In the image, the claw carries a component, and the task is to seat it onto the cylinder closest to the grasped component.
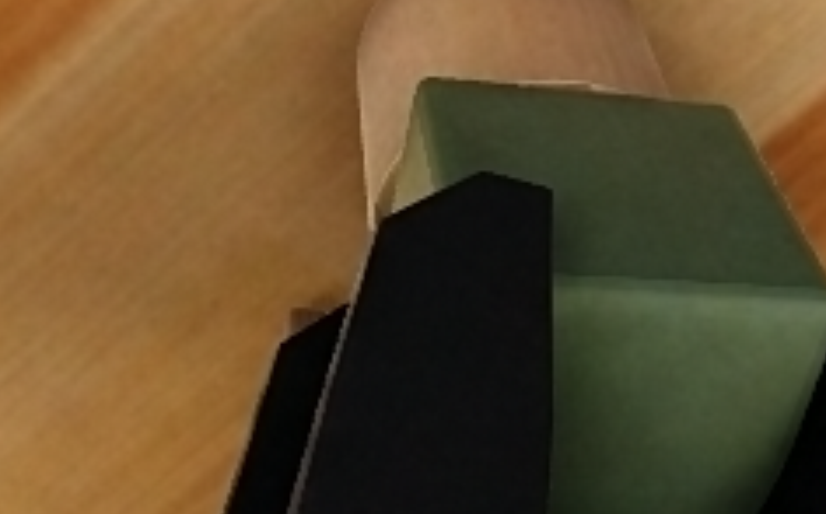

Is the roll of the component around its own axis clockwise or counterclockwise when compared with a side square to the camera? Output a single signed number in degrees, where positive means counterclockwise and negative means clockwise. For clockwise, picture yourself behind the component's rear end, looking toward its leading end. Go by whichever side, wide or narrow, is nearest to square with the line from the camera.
-26

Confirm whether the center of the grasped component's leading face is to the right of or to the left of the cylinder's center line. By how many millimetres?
0.3 mm right

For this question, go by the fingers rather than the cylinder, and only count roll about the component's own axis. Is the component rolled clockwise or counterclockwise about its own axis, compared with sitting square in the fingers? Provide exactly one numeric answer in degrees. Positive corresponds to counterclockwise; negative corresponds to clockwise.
11

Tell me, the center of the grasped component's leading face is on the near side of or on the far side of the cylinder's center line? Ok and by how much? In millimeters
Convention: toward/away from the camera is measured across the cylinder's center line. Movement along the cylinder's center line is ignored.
0.2 mm to the near side

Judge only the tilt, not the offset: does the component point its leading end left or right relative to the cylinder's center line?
left
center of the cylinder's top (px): (542, 228)
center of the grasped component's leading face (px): (547, 233)
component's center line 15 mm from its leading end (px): (581, 345)
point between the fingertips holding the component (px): (606, 306)
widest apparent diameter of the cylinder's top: 340 px
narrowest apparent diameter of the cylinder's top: 271 px
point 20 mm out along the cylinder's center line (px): (581, 383)
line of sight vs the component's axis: 36°
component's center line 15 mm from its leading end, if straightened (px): (576, 347)
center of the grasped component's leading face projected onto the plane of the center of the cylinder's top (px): (545, 225)
